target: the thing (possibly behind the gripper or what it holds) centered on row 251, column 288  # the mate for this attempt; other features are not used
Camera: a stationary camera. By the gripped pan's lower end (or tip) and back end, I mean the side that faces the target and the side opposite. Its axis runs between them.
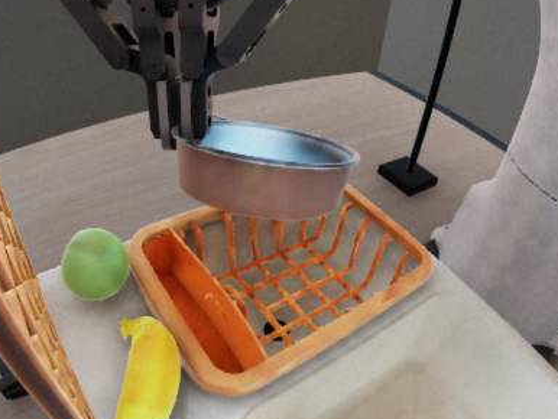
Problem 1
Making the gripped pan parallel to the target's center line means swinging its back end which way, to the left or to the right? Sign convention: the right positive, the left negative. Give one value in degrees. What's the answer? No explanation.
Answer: -2.7

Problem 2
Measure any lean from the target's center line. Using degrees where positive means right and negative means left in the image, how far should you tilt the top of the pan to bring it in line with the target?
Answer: -2.7°

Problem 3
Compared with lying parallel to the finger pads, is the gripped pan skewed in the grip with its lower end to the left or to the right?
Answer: left

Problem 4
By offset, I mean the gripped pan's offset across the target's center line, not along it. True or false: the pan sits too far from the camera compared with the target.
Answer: True

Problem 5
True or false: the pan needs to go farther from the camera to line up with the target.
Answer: False

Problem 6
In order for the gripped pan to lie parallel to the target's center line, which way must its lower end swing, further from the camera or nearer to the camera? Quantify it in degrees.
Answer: further, 18.8 deg

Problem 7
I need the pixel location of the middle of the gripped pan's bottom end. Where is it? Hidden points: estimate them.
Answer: (258, 191)

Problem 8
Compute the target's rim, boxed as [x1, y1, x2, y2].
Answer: [134, 172, 433, 382]

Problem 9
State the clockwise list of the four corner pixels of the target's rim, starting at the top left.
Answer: (134, 239), (325, 172), (433, 261), (224, 382)

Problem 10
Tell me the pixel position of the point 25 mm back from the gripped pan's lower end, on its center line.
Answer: (265, 146)

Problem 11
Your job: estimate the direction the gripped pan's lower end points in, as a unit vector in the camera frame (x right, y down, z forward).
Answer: [-0.14, 0.90, 0.42]

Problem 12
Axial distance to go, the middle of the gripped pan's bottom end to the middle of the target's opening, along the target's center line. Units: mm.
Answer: 29 mm

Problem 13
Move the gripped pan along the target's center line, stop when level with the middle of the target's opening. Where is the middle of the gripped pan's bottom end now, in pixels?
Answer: (255, 231)

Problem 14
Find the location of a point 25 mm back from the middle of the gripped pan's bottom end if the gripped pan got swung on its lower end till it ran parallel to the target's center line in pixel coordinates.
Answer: (261, 151)

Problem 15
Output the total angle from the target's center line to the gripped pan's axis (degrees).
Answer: 19.0 deg

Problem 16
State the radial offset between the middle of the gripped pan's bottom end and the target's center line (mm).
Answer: 24 mm
